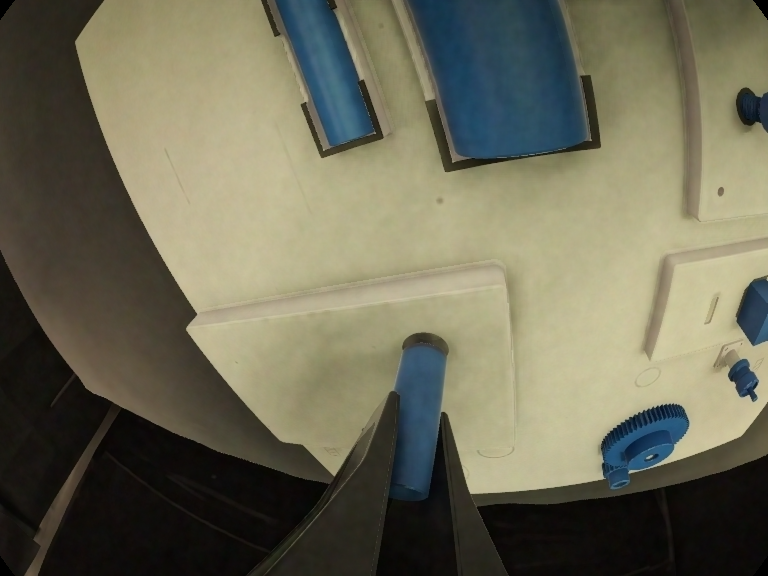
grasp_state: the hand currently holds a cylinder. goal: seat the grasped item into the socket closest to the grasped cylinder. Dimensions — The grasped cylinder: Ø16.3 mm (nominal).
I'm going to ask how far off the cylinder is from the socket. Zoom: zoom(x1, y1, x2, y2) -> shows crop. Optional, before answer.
zoom(310, 270, 560, 520)
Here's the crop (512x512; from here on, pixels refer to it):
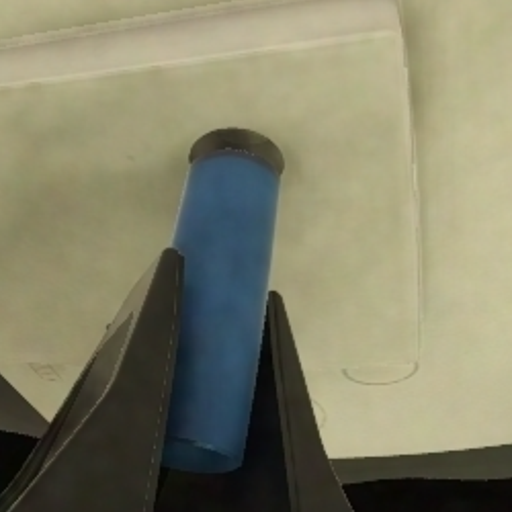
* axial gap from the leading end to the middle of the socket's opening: 4.1 mm
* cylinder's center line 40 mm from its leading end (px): (193, 395)
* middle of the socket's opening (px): (236, 163)
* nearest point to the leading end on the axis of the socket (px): (233, 180)
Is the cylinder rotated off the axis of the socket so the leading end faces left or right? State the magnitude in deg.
right, 0.9 degrees
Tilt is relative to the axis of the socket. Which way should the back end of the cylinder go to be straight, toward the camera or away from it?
Toward the camera, by 3.8°.
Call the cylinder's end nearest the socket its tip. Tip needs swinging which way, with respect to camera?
Away from the camera.
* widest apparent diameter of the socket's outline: 94 px
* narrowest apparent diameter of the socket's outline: 65 px
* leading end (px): (234, 178)
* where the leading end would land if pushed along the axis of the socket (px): (236, 161)
